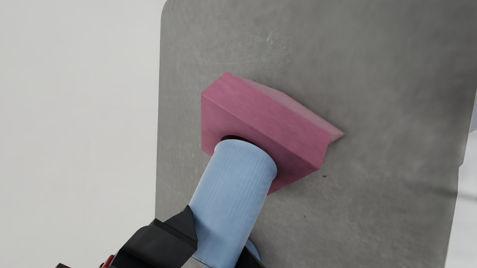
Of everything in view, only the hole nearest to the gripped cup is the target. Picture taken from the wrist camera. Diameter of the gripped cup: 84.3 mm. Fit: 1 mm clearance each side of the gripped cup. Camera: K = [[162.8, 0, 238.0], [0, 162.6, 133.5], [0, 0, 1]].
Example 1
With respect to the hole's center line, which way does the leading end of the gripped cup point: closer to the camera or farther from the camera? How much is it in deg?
Farther, 8 degrees

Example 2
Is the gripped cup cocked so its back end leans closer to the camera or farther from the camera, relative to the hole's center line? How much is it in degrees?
Closer, 8 degrees

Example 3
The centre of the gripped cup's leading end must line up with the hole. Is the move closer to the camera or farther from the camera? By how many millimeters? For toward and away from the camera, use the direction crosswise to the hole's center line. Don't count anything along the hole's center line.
Hard to tell from this view: probably between 3 mm farther and 16 mm farther. I'd look again from closer, or from another side.

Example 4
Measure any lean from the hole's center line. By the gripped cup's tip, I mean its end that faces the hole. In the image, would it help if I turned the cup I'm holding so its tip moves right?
Yes
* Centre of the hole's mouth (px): (246, 158)
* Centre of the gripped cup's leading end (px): (244, 162)
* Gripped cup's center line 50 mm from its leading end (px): (228, 198)
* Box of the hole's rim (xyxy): [220, 134, 276, 178]
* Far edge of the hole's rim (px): (239, 168)
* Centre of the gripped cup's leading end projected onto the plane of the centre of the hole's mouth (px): (247, 157)
